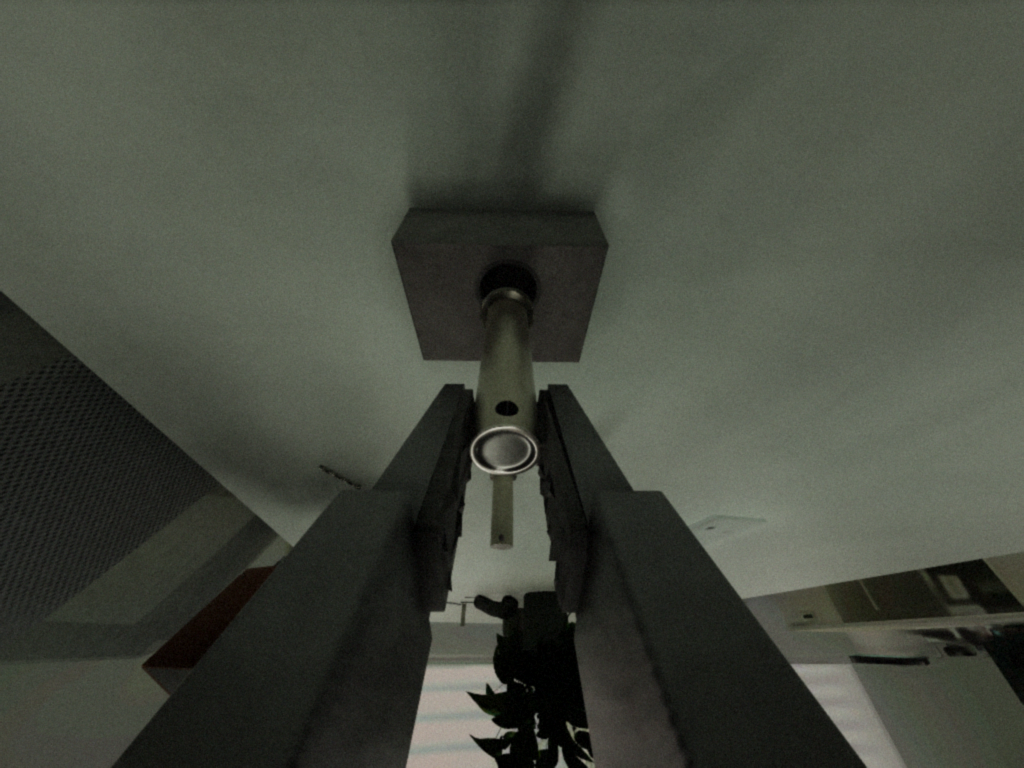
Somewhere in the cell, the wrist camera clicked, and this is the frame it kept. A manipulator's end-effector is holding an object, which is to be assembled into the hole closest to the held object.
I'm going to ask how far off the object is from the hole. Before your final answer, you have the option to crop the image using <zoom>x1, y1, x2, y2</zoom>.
<zoom>360, 250, 690, 580</zoom>
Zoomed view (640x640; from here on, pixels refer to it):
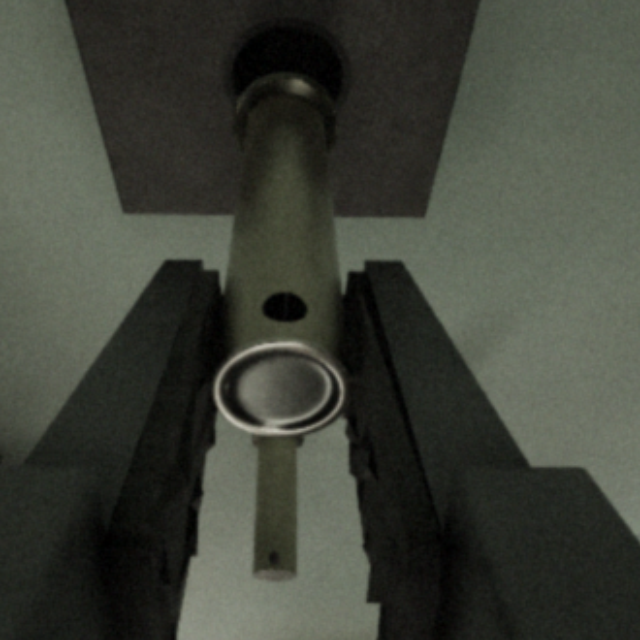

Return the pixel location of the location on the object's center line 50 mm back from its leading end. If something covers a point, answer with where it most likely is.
(283, 302)

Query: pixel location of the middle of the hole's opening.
(287, 79)

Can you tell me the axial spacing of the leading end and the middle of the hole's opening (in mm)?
13.8 mm

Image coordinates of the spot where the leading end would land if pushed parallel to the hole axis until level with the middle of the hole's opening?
(286, 79)

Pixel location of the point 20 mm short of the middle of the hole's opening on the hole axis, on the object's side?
(286, 144)

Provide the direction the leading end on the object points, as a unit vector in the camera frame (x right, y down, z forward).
[-0.01, -0.59, 0.81]

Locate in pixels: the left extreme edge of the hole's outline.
(231, 78)

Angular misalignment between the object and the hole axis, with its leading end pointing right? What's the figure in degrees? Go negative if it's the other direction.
0

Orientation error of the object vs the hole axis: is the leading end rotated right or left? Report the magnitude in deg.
0°

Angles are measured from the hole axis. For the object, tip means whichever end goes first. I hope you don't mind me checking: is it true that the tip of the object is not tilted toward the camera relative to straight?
Yes

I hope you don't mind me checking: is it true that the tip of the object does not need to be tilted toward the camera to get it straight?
No

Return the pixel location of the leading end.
(285, 123)
